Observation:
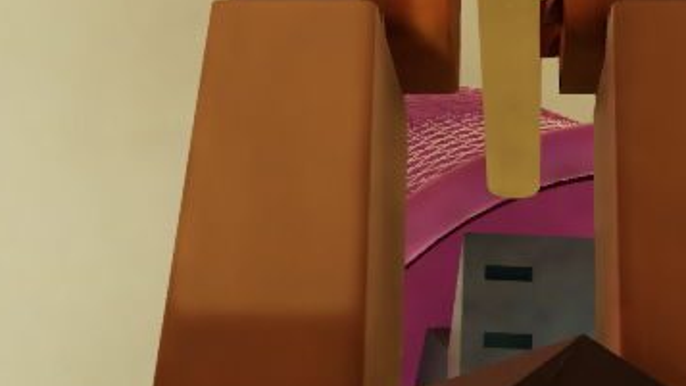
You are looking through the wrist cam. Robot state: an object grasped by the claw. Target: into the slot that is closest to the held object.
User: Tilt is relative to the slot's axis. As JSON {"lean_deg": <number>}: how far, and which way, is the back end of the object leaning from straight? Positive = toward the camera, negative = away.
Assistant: {"lean_deg": 4.2}
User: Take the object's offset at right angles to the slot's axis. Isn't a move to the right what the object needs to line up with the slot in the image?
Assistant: Yes
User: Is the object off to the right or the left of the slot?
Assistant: It's off to the left.
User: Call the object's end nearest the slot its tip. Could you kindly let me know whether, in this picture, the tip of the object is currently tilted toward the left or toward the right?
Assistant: The tip is tilted toward the right.
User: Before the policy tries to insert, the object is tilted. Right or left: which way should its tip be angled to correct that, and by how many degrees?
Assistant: Left, 4.5 degrees
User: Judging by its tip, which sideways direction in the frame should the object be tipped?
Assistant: Left
